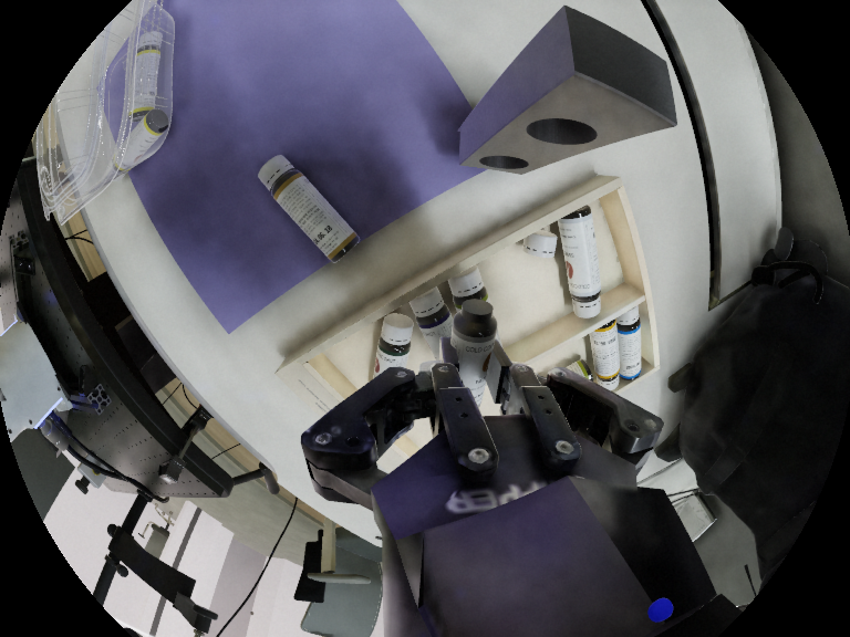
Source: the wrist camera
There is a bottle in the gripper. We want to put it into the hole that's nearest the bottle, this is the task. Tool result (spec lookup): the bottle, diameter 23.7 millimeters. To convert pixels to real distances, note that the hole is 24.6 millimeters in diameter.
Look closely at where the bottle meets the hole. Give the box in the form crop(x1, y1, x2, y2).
crop(240, 90, 660, 510)
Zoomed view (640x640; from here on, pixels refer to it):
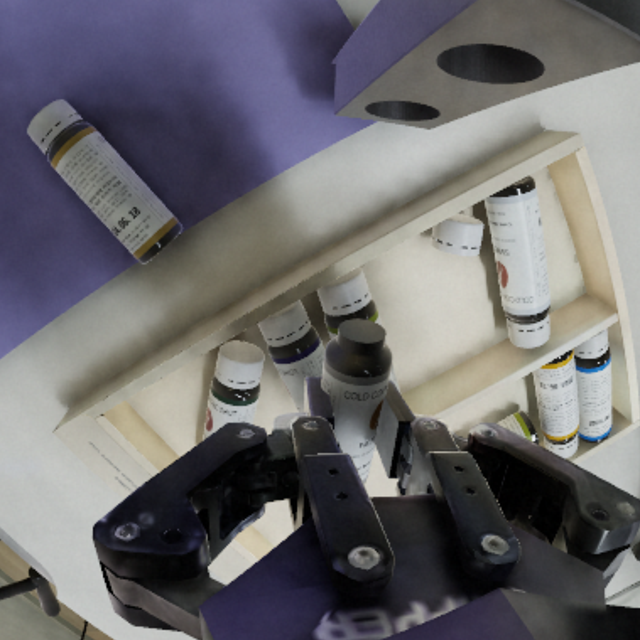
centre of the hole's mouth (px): (402, 111)
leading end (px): (362, 330)
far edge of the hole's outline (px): (401, 120)
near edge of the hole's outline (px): (404, 101)
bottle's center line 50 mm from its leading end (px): (345, 441)
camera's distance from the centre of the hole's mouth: 15.5 cm
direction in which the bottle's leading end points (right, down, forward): [0.03, -0.85, -0.53]
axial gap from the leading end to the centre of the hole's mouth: 73 mm
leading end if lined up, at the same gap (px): (387, 331)
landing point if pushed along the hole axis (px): (376, 108)

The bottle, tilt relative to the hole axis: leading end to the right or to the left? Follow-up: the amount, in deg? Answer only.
right, 3°

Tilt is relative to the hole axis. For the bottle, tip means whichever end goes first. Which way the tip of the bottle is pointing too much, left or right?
It points too much to the right.

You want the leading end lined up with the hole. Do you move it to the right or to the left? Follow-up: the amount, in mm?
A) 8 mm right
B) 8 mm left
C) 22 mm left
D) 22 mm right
A

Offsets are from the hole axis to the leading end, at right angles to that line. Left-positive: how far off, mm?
8 mm

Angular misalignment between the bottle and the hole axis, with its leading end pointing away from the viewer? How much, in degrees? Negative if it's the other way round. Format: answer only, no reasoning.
-16

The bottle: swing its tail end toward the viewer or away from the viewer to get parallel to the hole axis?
toward
